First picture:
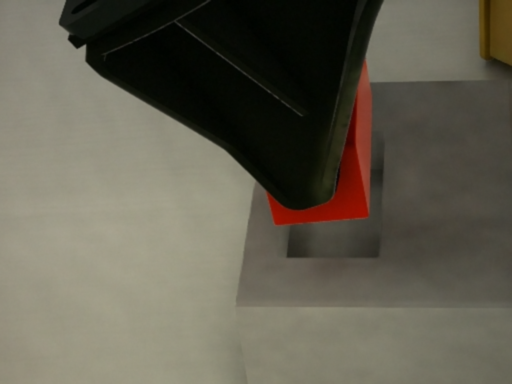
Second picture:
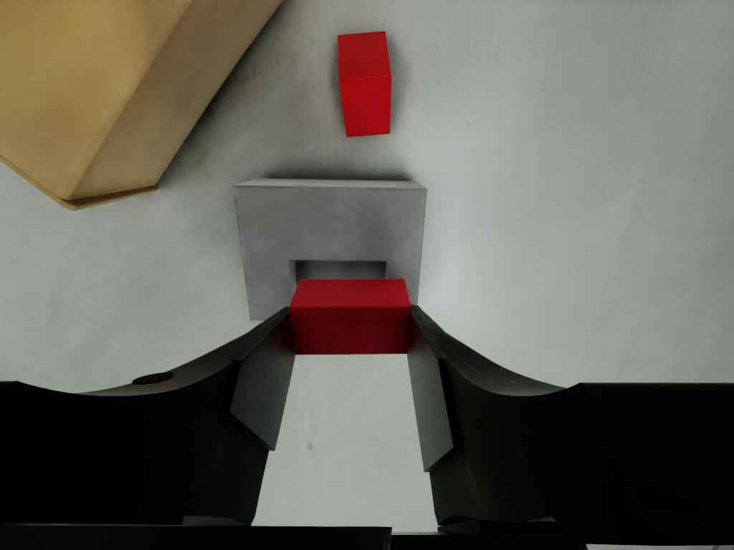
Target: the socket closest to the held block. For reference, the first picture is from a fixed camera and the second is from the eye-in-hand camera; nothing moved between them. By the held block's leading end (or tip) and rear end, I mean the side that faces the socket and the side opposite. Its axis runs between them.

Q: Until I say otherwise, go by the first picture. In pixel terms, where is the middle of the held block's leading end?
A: (325, 159)
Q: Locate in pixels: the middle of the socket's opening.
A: (333, 191)
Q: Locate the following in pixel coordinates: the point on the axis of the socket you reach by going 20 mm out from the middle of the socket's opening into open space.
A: (328, 138)
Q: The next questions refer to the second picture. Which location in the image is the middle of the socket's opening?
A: (338, 284)
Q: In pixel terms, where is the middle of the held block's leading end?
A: (352, 300)
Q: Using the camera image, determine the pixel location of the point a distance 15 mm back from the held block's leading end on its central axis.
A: (351, 318)
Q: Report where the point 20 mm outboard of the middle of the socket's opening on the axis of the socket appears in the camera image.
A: (335, 300)
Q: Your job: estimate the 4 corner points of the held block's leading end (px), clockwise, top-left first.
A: (299, 278), (404, 277), (402, 321), (304, 322)
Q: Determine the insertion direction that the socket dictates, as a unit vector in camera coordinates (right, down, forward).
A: [-0.01, -0.37, 0.93]
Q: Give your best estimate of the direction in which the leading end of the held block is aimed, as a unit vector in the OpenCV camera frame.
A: [-0.01, -0.45, 0.90]
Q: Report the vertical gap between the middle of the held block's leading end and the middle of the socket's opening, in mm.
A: 19.4
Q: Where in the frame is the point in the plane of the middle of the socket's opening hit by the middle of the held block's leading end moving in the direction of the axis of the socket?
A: (353, 285)
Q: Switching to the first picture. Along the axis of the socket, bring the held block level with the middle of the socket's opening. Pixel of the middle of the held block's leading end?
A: (330, 211)
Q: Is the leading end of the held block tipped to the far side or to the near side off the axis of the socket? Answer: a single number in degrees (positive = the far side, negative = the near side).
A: -1
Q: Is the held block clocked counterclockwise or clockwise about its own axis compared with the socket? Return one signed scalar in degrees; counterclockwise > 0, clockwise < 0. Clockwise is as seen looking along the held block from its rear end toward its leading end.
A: 1
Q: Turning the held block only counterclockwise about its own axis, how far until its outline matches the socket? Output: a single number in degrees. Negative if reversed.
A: -1
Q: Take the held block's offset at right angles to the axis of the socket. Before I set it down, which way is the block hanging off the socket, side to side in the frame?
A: Left
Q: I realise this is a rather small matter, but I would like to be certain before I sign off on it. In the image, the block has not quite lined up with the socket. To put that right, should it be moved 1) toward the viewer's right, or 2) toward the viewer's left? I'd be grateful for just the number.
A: 1
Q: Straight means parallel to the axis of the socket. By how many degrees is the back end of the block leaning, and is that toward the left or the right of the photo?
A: 5°, toward the left.
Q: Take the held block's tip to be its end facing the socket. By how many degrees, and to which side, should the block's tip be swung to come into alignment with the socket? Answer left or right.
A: 5 degrees, left
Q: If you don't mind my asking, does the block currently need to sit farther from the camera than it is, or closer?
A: farther
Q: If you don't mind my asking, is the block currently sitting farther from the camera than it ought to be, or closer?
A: closer
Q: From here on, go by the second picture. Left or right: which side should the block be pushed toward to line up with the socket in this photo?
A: left
